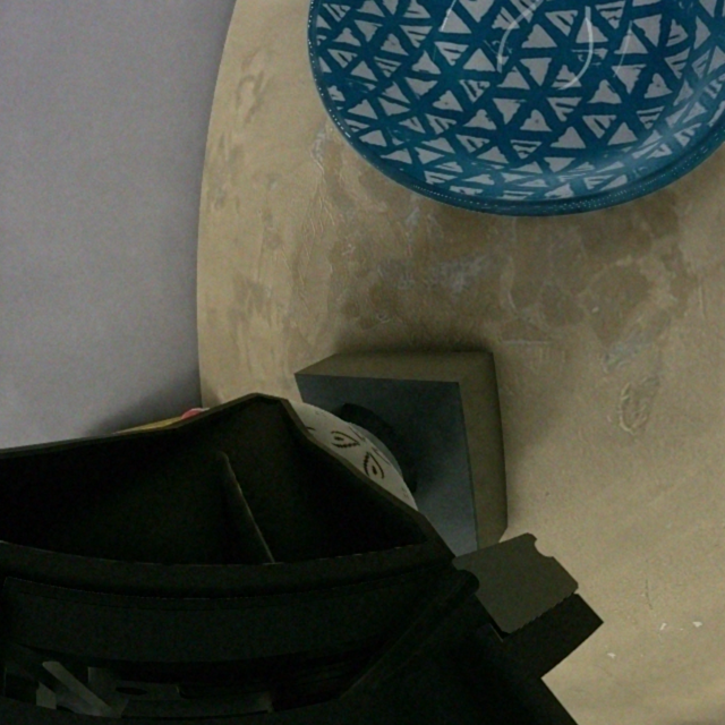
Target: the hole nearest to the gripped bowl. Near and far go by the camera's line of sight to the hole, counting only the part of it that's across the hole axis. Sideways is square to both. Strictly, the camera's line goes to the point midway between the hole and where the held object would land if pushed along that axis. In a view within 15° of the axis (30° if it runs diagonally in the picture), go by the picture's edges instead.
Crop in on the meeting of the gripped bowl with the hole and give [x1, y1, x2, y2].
[250, 330, 480, 560]
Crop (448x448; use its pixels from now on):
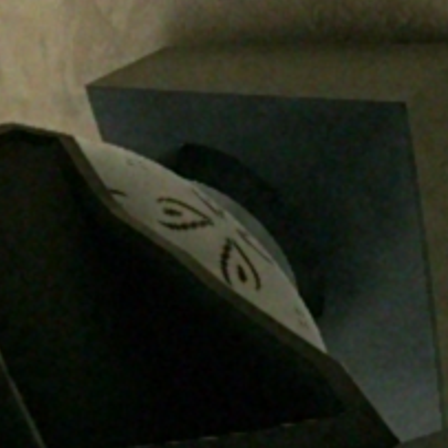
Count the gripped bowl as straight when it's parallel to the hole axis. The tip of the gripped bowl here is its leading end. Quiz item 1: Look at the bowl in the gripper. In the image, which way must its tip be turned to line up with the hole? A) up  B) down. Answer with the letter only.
B
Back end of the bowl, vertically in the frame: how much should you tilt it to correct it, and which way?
4.9°, up
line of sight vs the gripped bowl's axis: 55.5 deg
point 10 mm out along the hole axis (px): [201, 269]
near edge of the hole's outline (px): [286, 202]
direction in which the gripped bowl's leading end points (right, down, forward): [0.59, -0.39, 0.71]
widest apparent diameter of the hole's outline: 233 px
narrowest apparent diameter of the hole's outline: 130 px
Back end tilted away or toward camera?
toward
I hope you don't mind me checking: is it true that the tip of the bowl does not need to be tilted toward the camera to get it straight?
No
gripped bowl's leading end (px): [213, 263]
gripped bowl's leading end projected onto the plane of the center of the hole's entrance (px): [241, 241]
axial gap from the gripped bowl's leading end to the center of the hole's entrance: 10 mm
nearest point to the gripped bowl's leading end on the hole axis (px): [200, 270]
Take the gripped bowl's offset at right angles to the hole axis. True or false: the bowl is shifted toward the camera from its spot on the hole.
True
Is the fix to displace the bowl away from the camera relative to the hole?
Yes
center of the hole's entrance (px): [227, 249]
